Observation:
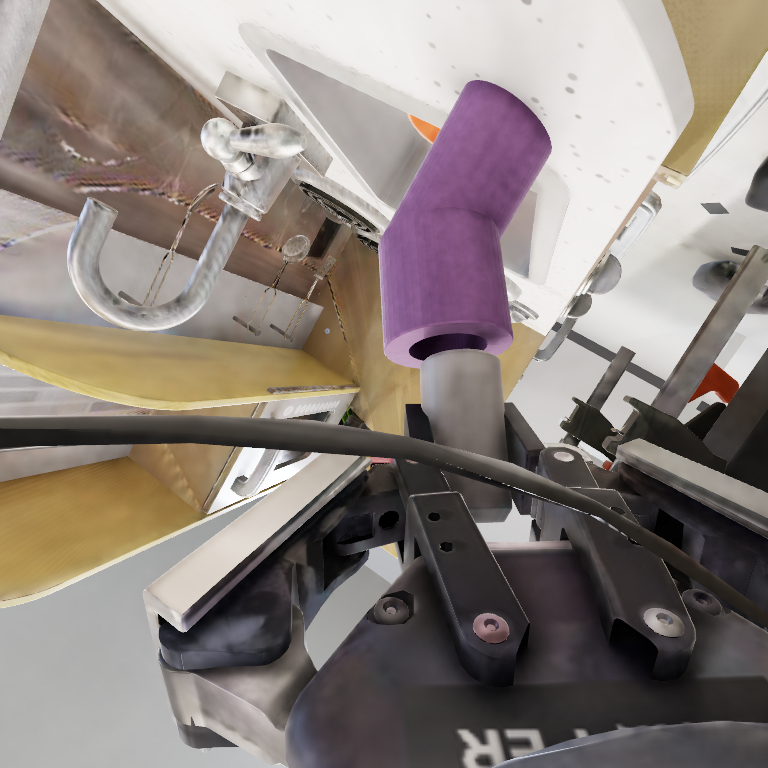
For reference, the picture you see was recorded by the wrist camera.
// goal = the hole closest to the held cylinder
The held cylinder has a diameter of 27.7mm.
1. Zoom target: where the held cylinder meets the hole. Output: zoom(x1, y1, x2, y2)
zoom(310, 280, 620, 590)
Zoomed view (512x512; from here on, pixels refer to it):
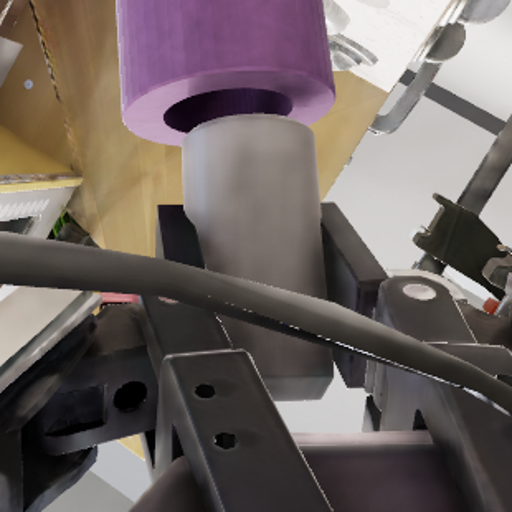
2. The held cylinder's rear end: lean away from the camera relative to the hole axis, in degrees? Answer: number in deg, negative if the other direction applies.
1
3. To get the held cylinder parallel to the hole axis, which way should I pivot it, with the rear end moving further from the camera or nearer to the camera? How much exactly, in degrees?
nearer, 1°
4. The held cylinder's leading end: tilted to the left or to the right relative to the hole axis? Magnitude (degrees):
right, 2°
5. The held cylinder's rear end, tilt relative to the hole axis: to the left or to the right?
left
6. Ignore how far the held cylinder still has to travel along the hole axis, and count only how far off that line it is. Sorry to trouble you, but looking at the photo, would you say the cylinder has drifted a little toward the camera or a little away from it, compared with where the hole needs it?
toward
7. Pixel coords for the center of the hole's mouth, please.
[227, 113]
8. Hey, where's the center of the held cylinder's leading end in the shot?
[246, 132]
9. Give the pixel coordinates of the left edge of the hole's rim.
[163, 120]
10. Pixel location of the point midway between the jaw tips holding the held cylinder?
[244, 236]
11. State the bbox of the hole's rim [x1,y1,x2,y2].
[163, 88, 293, 135]
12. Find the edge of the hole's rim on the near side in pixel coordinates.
[224, 89]
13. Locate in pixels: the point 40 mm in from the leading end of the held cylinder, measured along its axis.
[257, 324]
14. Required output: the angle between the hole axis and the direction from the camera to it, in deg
70°
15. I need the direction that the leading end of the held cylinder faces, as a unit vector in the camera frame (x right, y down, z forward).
[-0.01, -0.96, 0.26]
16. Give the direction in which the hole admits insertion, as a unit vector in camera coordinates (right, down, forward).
[-0.05, -0.96, 0.29]
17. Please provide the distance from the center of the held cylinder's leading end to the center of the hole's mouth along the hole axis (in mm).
6.7 mm
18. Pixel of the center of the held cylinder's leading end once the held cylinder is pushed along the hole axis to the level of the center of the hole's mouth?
[243, 102]
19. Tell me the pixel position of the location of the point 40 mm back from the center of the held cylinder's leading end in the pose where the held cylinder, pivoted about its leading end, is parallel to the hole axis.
[266, 324]
